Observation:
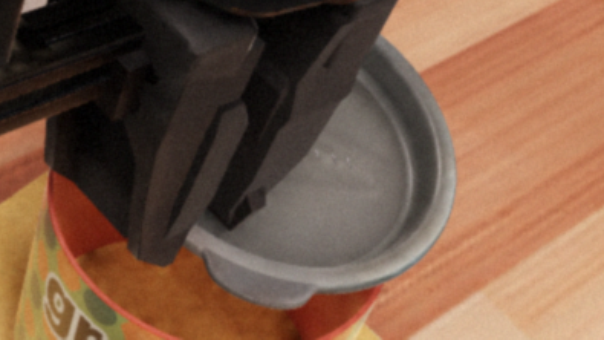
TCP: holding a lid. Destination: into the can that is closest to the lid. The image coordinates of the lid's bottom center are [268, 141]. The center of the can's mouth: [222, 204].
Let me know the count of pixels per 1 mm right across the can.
5.6

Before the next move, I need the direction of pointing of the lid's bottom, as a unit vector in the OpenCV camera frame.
[-0.30, 0.61, 0.73]

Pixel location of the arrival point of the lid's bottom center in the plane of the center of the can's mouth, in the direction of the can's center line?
[251, 187]

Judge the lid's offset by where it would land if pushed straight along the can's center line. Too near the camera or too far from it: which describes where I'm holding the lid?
Too far from it.

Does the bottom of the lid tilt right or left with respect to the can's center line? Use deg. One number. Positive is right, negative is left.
-7

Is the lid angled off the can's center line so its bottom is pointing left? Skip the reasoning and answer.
yes

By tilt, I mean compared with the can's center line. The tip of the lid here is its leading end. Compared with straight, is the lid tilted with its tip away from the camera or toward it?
It's tilted with its tip away from the camera.
